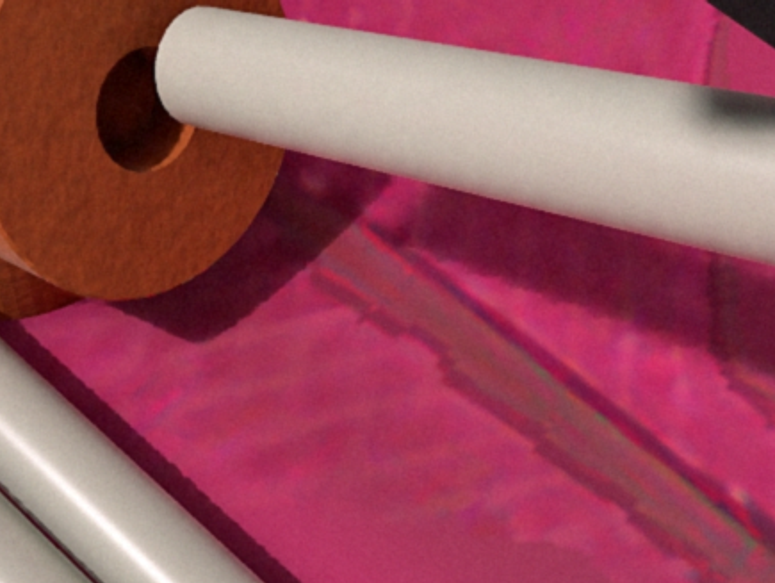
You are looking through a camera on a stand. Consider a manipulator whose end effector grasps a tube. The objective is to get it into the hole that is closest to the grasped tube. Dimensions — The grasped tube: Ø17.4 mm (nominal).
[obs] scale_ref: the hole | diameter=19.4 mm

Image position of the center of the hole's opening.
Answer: [148, 110]
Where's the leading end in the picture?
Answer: [199, 66]
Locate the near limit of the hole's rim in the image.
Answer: [97, 96]
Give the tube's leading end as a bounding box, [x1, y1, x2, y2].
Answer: [155, 6, 242, 125]
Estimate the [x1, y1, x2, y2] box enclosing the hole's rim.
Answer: [95, 46, 198, 172]
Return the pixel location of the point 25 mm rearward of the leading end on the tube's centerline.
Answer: [321, 91]
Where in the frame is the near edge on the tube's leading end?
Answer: [157, 53]
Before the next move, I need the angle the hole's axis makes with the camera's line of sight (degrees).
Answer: 37.2
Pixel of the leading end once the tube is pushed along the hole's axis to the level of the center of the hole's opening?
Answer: [162, 57]
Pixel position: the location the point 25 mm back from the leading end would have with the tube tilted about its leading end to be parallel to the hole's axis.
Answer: [311, 96]
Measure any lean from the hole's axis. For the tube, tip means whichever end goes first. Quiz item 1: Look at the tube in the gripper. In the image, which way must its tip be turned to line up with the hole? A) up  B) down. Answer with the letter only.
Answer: A
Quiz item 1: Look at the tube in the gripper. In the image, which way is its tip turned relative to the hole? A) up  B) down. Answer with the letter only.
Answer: B
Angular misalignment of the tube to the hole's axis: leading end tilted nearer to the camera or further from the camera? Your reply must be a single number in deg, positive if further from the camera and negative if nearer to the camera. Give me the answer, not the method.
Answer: -4.1
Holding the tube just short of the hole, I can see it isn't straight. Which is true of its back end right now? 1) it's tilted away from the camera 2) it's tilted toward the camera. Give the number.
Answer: 1
